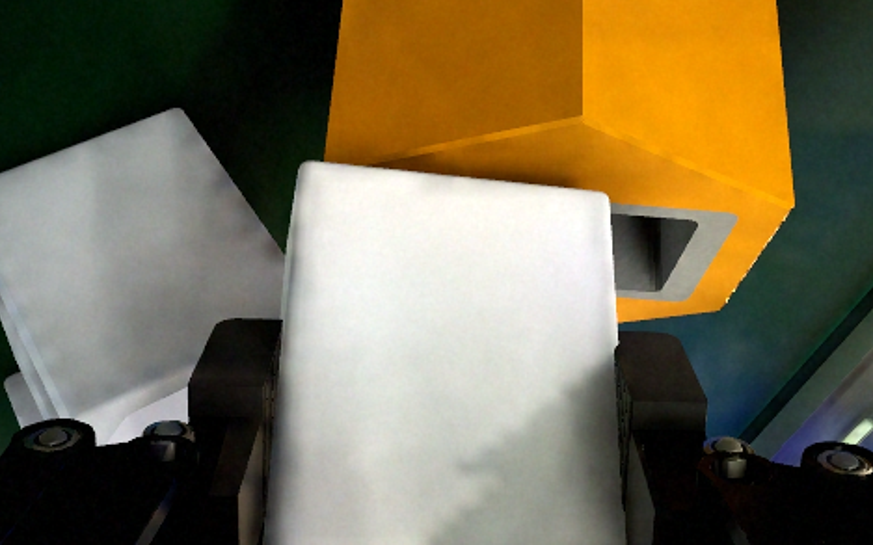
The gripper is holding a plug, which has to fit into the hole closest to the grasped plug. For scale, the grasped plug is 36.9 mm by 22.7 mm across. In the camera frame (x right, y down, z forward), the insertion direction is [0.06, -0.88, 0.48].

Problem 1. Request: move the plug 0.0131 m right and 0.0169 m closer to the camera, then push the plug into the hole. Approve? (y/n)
No. That move goes the wrong way. Tilt the plug's back end 2° left and 2° farther from the camera, pivoting on its leading end. Twist it 7° counterclockwise, as seen from its back end. Move the plug 0.0131 m right and 0.0169 m farther from the camera. Then guide it straight in.

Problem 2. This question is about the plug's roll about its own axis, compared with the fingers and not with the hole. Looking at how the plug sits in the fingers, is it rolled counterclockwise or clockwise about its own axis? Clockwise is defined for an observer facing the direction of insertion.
Clockwise

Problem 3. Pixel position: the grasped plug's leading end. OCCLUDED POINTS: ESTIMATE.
(441, 218)

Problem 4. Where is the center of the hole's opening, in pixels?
(541, 248)

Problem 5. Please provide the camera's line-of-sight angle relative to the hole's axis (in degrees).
65°

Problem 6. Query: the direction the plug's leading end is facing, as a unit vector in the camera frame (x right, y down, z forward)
[0.02, -0.86, 0.52]

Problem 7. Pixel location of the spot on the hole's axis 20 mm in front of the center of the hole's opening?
(538, 387)

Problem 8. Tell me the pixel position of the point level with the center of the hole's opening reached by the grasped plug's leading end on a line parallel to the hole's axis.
(443, 186)

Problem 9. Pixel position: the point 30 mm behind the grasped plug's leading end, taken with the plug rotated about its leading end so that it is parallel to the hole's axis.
(426, 457)

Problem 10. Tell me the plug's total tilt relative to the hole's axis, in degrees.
3°
